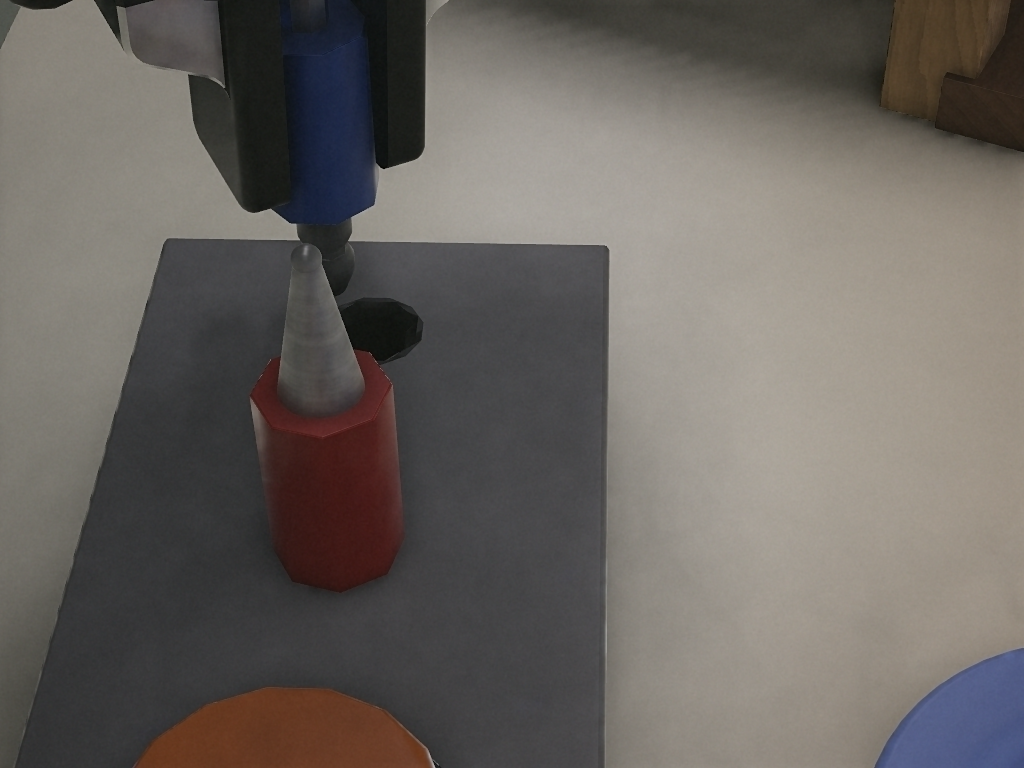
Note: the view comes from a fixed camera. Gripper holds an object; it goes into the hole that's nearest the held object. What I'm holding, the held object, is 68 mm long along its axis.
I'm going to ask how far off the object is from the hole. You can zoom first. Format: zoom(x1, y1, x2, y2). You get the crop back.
zoom(170, 140, 430, 400)
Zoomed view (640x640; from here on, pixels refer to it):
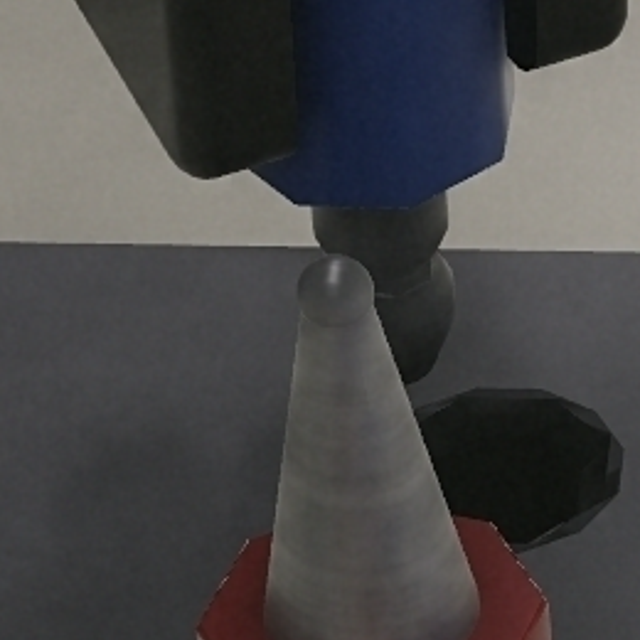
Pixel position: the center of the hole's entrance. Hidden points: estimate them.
x=497, y=469
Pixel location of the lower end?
x=394, y=363
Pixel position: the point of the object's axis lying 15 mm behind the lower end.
x=375, y=166
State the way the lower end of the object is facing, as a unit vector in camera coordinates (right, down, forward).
[0.00, 0.73, 0.68]
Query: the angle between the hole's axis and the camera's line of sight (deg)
49
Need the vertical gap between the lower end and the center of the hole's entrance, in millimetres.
3.2
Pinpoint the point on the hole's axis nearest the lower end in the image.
x=493, y=428
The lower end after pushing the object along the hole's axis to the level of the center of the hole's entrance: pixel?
x=398, y=403
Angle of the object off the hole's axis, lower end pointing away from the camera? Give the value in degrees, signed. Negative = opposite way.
0
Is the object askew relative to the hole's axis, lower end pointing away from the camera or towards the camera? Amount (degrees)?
0 deg
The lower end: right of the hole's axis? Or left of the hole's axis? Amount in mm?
5.6 mm left
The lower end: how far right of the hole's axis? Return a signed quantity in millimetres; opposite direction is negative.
-5.6
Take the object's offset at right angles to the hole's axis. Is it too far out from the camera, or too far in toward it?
Too far out from the camera, 6.9 mm.
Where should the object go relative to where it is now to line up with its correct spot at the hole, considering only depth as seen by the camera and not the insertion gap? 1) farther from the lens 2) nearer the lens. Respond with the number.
2
